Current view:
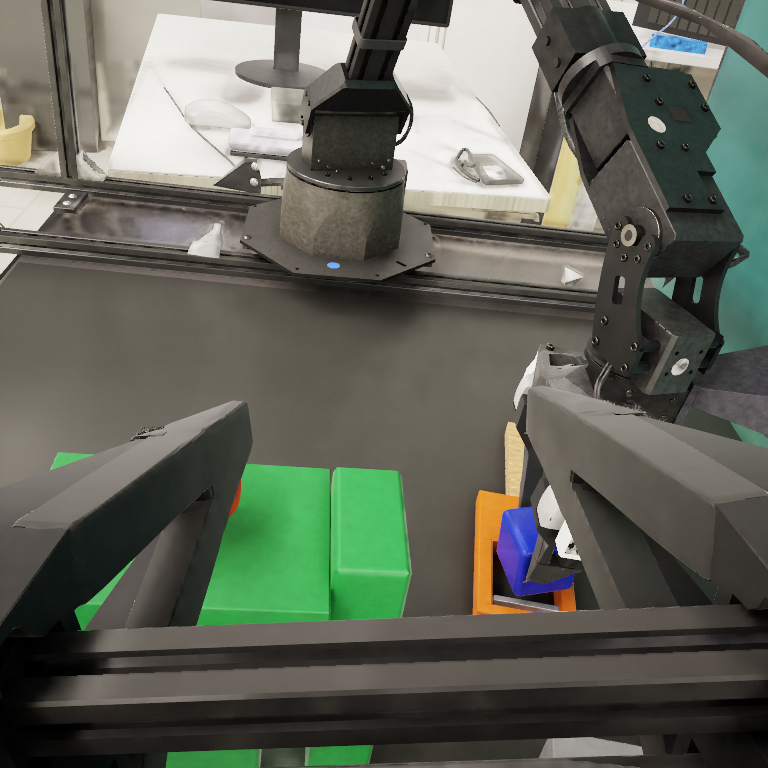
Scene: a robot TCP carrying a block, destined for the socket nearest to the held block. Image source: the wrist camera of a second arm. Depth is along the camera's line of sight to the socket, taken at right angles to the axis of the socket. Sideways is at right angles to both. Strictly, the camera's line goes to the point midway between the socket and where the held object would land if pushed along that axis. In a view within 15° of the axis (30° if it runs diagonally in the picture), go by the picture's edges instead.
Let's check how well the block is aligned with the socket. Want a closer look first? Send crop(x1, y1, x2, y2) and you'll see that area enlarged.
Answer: crop(460, 490, 610, 640)
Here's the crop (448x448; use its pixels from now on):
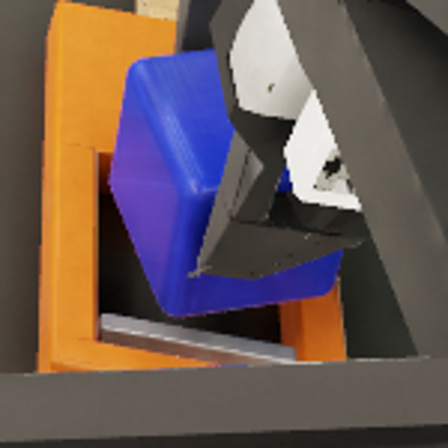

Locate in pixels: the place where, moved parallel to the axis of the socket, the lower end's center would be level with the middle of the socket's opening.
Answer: (213, 252)

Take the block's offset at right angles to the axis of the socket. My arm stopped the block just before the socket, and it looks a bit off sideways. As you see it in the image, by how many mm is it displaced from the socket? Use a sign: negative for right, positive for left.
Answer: -3 mm

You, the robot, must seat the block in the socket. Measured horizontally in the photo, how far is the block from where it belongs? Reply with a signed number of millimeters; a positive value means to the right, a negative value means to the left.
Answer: +3 mm

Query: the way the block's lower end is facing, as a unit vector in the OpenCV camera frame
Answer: [-0.03, 0.82, 0.57]

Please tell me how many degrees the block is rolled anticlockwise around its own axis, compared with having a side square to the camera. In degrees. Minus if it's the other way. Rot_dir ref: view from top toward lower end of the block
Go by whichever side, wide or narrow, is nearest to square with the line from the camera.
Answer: +29

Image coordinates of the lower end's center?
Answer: (217, 241)

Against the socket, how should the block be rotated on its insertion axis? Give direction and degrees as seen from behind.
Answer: Clockwise 18°

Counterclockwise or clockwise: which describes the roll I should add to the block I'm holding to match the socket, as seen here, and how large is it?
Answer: Clockwise, 18°.

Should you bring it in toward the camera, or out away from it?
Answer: In toward the camera

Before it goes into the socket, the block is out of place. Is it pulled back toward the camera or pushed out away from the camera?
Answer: Pushed out

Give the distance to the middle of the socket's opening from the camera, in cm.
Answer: 52.4 cm

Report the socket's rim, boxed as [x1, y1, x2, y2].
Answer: [95, 148, 307, 379]

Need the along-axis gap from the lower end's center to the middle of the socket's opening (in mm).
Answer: 3

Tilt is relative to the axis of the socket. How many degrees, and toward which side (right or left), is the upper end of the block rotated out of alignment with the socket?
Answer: 5° to the left

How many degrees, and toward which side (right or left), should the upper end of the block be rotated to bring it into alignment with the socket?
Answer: 5° to the right

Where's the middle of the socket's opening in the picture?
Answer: (196, 258)

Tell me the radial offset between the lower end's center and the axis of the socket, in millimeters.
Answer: 5
